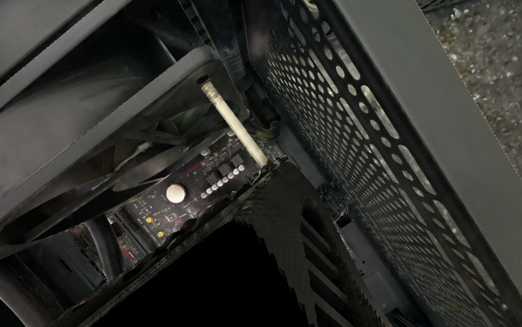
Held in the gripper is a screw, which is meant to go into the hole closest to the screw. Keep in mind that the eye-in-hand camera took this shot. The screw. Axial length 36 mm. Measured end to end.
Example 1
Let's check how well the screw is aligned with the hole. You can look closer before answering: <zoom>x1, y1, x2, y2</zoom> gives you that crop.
<zoom>150, 40, 270, 160</zoom>
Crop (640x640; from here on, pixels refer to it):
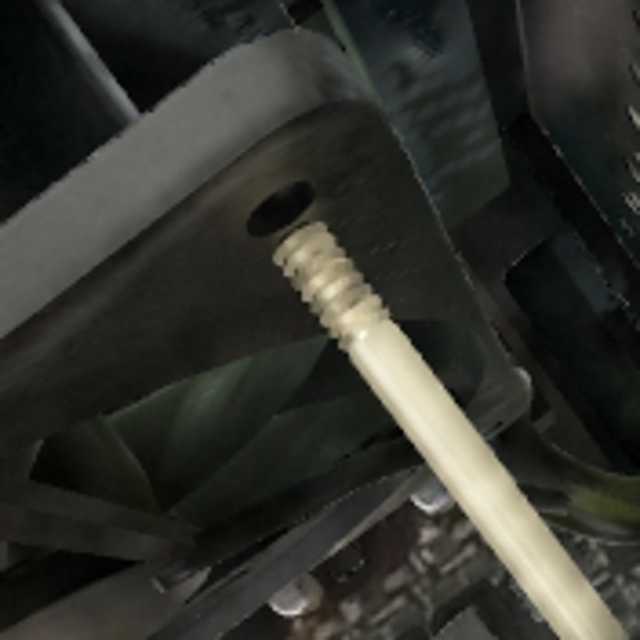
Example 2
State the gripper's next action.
Move the screw 2.9 mm nearer to the camera. Then slide it straight in.
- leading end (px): [294, 236]
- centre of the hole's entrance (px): [281, 208]
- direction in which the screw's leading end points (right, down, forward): [-0.60, -0.80, -0.10]
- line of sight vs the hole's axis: 68.5°
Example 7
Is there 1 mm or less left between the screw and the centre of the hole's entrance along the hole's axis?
yes
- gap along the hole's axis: 0.4 mm
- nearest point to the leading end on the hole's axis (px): [286, 215]
